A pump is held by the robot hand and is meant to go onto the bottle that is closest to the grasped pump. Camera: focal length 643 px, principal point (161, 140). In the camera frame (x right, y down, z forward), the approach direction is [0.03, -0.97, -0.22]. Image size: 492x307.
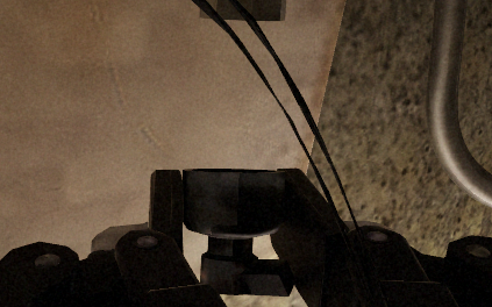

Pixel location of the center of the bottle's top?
(242, 19)
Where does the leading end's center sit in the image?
(233, 168)
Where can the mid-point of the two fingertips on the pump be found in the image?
(225, 200)
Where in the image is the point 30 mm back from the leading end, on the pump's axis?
(228, 287)
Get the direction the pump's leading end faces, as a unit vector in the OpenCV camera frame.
[0.04, -1.00, -0.03]
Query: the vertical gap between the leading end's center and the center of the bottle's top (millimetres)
37.0 mm
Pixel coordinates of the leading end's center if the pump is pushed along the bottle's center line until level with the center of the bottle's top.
(242, 18)
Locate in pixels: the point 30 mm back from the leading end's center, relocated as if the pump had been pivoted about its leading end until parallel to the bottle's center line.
(227, 279)
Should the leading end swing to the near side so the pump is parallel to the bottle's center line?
yes
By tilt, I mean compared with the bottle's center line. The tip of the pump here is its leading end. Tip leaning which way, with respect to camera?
Away from the camera.
